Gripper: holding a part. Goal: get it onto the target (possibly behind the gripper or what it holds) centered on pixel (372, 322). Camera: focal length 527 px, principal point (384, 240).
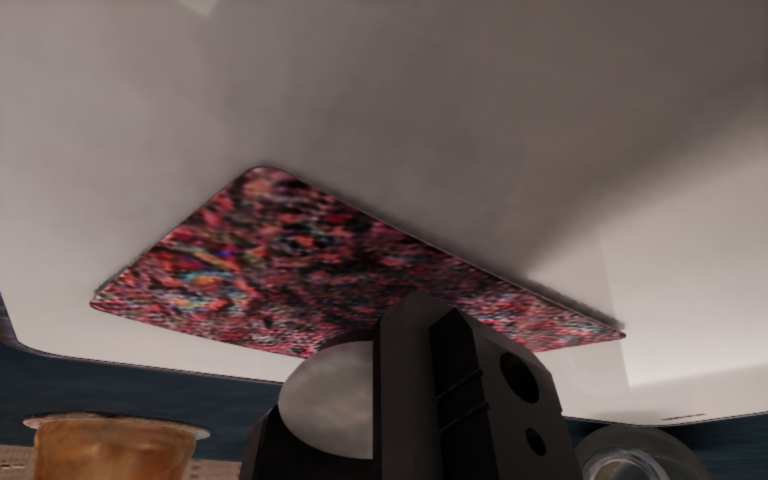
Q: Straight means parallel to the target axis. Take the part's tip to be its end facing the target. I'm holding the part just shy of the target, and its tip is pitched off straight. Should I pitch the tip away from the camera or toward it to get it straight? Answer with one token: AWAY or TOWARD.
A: TOWARD
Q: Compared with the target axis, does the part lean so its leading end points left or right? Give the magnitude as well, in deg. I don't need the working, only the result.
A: 0°
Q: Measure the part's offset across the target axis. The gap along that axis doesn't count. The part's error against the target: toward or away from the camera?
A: Toward
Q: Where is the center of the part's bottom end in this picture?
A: (371, 365)
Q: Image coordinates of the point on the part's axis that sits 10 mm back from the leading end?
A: (370, 420)
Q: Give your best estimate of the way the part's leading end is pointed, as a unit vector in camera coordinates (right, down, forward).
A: [0.00, -0.65, 0.76]
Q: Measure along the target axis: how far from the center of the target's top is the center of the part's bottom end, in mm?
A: 9 mm
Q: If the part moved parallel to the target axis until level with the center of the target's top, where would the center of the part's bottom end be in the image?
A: (373, 315)
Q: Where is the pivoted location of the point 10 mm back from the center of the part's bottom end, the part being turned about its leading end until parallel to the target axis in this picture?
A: (370, 429)
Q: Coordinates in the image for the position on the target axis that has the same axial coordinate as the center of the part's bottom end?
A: (371, 371)
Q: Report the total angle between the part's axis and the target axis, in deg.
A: 22°
